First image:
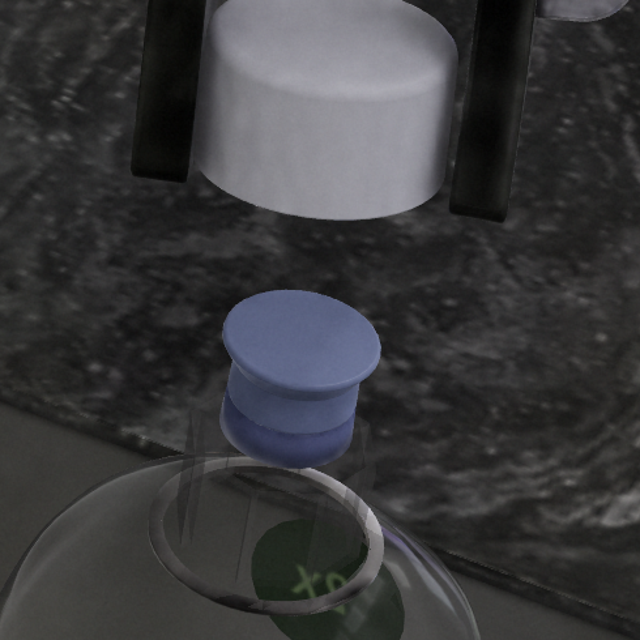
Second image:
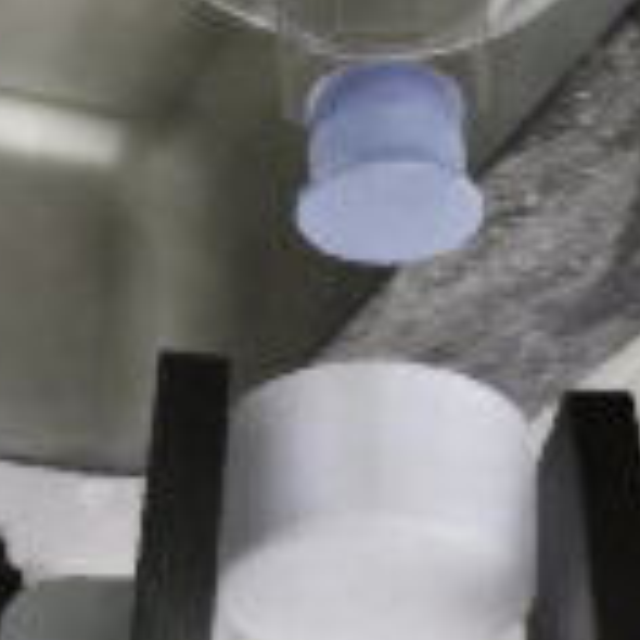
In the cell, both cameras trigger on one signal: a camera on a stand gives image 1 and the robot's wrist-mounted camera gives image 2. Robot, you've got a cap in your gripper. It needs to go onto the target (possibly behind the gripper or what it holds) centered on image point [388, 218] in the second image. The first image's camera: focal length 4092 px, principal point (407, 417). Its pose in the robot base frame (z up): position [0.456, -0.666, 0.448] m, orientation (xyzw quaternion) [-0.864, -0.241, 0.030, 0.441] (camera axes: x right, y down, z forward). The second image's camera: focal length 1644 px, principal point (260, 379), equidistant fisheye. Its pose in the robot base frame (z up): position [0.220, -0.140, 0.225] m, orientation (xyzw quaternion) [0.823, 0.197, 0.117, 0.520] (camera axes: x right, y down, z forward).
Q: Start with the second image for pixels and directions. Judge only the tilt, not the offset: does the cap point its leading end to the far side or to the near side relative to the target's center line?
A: far side
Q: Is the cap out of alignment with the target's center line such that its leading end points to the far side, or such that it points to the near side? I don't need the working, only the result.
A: far side
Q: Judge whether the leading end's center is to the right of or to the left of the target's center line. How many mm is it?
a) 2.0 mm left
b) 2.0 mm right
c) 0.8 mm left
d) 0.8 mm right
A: a
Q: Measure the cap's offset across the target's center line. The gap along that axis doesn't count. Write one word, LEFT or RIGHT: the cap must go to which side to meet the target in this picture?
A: RIGHT
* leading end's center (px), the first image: (318, 161)
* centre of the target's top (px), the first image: (302, 336)
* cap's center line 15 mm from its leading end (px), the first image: (331, 52)
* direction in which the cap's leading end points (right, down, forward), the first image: [-0.12, 0.86, 0.50]
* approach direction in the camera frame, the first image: [-0.16, 0.78, 0.61]
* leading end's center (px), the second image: (375, 448)
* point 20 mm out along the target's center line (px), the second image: (393, 384)
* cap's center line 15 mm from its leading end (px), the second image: (372, 581)
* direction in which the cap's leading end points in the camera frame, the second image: [0.05, -0.83, 0.55]
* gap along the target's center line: 27.3 mm
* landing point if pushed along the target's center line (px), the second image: (370, 217)
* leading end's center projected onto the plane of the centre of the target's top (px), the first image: (287, 333)
